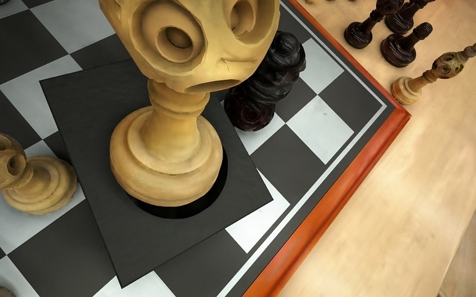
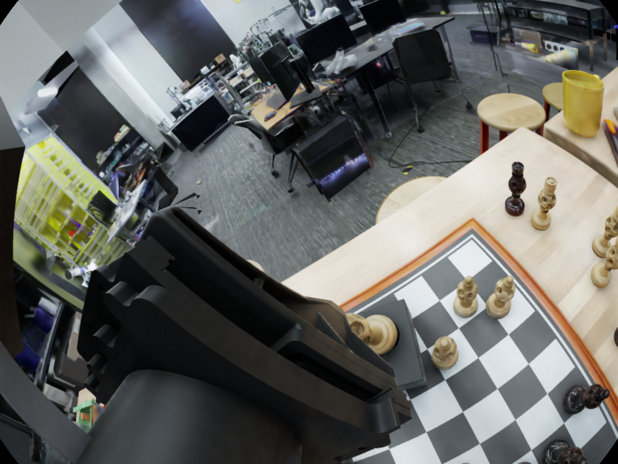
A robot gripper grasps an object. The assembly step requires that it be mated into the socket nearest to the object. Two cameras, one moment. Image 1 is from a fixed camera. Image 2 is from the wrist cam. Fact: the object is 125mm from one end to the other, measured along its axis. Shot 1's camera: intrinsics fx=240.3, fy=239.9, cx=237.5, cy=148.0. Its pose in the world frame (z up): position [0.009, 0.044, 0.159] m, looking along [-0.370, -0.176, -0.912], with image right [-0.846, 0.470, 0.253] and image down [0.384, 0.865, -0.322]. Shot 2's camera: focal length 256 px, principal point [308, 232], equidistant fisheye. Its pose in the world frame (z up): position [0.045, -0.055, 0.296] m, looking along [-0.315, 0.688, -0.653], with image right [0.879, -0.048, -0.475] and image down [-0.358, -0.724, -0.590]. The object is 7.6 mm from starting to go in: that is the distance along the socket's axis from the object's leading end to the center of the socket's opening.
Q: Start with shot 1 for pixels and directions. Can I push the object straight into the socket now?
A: Not yet. Tilt the object's rear end 6 deg left and 16 deg to the near side, pivoting on its leading end. Shift the object 3 mm right. Then push it straight in.
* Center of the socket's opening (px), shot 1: [177, 164]
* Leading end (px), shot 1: [169, 158]
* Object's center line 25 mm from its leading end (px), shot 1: [179, 110]
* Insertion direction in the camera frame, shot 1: [-0.25, 0.32, 0.91]
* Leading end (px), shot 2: [378, 335]
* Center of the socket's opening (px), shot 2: [377, 336]
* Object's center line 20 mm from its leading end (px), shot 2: [369, 334]
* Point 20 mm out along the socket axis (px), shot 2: [372, 330]
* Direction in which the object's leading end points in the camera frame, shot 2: [0.63, 0.35, 0.70]
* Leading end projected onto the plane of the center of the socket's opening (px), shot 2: [380, 337]
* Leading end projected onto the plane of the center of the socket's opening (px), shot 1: [169, 164]
